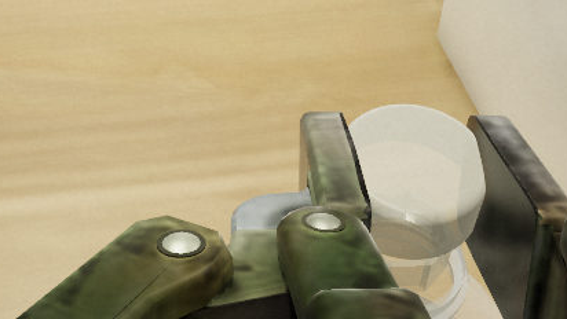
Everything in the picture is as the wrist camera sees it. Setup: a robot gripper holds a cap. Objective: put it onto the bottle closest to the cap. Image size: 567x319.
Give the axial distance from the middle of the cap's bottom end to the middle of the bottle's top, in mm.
13.9 mm
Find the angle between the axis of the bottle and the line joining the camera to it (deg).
42°
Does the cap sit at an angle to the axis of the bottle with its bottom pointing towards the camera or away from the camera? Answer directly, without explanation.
away
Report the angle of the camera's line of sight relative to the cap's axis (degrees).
38°
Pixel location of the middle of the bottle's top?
[399, 225]
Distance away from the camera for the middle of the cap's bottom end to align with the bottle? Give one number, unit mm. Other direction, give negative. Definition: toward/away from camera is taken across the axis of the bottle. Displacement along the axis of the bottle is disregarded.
+5.7
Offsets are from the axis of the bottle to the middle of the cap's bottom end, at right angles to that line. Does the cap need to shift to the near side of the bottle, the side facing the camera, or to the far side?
far
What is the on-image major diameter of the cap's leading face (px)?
149 px
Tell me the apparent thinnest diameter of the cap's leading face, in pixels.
115 px
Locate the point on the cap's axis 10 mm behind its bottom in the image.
[412, 161]
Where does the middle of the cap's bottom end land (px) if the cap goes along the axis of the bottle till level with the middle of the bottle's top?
[393, 248]
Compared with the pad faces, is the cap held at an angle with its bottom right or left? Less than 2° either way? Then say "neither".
neither
